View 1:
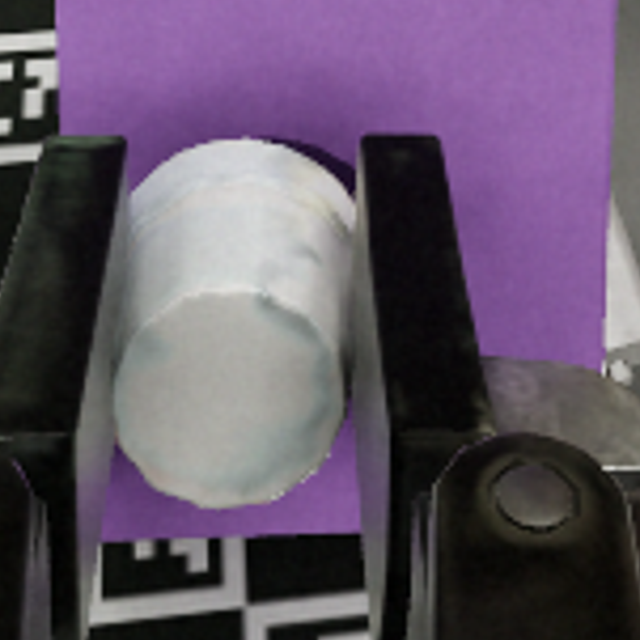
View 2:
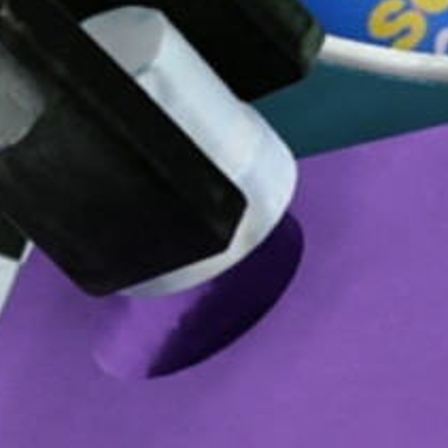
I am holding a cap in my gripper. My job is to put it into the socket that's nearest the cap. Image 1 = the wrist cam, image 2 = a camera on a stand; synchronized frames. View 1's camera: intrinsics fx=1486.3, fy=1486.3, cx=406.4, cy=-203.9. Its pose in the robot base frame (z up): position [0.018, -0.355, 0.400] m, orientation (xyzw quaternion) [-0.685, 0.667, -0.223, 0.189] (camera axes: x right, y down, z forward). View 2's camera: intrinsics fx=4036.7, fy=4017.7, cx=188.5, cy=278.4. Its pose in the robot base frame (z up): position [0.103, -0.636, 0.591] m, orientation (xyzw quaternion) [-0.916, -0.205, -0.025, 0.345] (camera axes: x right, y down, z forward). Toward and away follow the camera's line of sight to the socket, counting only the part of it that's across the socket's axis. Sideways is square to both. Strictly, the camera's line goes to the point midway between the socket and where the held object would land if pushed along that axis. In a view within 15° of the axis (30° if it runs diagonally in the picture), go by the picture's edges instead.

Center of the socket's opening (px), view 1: (265, 266)
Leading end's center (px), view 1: (239, 263)
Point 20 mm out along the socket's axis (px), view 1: (259, 379)
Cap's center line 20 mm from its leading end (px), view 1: (231, 374)
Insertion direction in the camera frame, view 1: [-0.07, -0.18, 0.98]
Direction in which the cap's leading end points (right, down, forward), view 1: [-0.08, -0.14, 0.99]
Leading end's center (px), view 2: (199, 219)
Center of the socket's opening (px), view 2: (196, 290)
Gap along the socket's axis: 8 mm
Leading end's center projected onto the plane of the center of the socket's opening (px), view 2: (235, 269)
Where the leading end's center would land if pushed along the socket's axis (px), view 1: (242, 224)
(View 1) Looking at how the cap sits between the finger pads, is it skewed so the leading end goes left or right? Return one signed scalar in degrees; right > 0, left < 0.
1
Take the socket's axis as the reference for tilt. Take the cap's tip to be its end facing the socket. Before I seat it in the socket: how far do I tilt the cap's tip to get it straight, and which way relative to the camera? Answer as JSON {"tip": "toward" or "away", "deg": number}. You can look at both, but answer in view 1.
{"tip": "toward", "deg": 3}
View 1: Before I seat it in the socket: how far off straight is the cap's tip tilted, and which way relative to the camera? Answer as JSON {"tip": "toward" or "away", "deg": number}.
{"tip": "away", "deg": 3}
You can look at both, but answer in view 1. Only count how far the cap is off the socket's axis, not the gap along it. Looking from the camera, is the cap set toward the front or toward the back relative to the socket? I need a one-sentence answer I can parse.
It is set toward the front.
